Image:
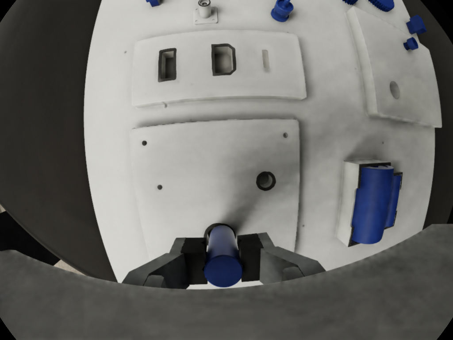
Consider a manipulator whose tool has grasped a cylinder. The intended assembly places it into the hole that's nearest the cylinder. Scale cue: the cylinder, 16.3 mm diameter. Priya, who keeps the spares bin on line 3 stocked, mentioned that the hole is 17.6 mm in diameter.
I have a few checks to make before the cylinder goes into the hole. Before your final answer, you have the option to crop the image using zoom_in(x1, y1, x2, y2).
zoom_in(170, 200, 310, 340)
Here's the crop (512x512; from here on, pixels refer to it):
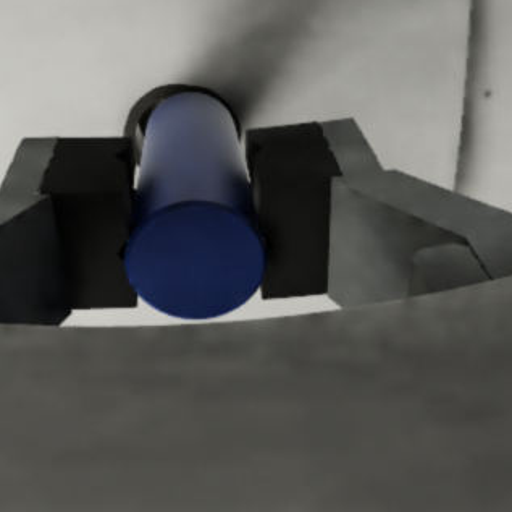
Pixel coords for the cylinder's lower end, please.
(190, 133)
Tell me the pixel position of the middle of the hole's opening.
(182, 136)
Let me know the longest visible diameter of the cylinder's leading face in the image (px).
89
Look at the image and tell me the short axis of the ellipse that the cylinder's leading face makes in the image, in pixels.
83
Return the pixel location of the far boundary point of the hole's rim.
(183, 176)
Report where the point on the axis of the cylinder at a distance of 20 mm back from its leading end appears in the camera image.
(192, 173)
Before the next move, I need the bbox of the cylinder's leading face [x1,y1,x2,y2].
[146, 91, 234, 174]
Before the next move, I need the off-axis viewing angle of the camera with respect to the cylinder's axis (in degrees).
18.0
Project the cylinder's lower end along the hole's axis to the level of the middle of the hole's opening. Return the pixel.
(190, 126)
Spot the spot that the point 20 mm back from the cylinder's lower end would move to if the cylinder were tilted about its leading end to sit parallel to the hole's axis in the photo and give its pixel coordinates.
(193, 194)
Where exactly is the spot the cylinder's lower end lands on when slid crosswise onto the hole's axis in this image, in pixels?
(182, 144)
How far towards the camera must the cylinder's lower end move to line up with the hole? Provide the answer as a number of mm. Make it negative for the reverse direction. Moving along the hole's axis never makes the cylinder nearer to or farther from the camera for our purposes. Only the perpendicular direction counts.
-2.3
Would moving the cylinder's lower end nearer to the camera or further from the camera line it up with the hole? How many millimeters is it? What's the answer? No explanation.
2.3 mm further
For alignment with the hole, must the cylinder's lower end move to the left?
Yes
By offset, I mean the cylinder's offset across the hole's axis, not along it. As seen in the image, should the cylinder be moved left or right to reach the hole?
Left
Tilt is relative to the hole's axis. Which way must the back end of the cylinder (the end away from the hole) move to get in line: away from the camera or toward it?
Away from the camera
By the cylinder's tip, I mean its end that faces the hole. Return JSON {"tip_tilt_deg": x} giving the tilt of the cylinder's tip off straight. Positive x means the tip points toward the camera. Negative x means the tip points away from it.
{"tip_tilt_deg": -11.1}
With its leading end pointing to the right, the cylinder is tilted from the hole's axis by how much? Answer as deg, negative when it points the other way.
0.1
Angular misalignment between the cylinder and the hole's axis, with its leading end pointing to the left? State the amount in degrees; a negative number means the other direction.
-0.1
